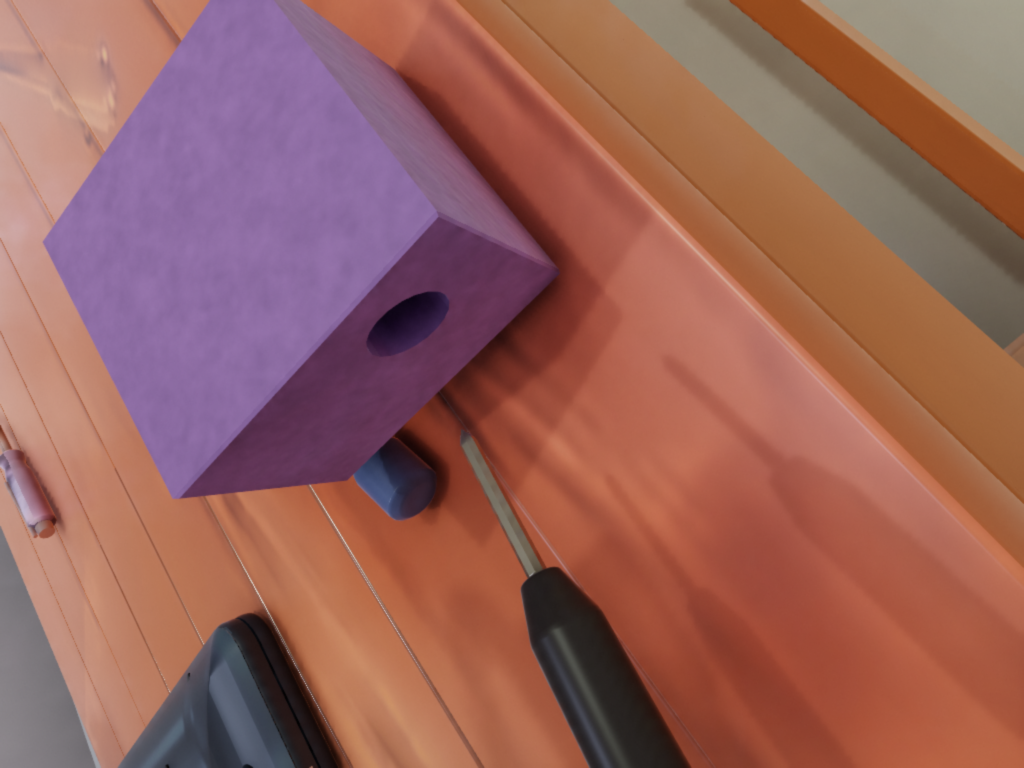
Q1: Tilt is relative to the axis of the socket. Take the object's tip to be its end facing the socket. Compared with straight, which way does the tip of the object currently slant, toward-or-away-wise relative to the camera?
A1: Away from the camera
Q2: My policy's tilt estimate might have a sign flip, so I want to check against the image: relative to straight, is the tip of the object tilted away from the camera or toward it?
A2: The tip is tilted away from the camera.
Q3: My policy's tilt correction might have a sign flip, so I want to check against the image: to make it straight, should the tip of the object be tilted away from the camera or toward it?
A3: The tip should be tilted toward the camera.
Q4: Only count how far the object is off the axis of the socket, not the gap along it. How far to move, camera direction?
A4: 2.0 mm toward the camera.
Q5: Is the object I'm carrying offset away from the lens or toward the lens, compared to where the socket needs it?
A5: It's offset away from the lens.
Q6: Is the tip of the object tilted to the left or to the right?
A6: The tip is tilted to the right.
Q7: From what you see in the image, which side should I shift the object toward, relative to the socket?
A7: The right
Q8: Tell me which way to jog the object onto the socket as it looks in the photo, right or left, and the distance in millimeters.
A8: Right, 2.3 millimeters
